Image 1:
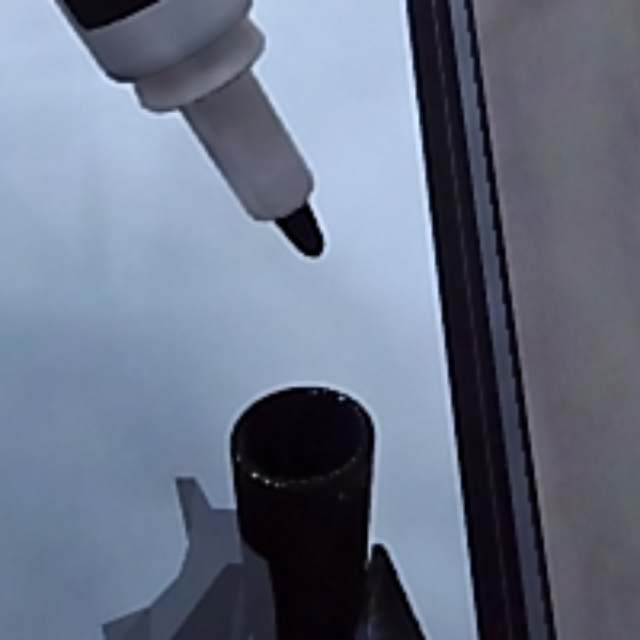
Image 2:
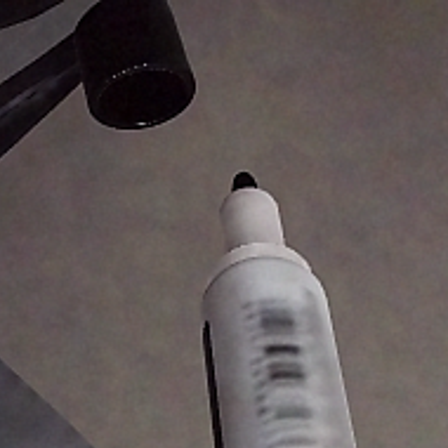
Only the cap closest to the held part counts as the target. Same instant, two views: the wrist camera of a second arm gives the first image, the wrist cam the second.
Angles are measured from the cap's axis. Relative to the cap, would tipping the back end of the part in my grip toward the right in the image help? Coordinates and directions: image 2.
Yes
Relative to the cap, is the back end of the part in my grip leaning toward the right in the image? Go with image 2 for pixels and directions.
No
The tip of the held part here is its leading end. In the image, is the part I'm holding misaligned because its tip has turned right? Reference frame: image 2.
Yes
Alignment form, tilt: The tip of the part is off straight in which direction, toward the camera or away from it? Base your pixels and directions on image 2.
The tip is off straight by 26° away from the camera.
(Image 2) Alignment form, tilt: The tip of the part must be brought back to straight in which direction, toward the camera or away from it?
The tip must be brought back 26° toward the camera.
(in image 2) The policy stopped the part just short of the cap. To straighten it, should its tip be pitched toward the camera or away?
Its tip should be pitched toward the camera.
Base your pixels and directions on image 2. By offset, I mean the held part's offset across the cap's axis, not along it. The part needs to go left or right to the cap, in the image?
Left
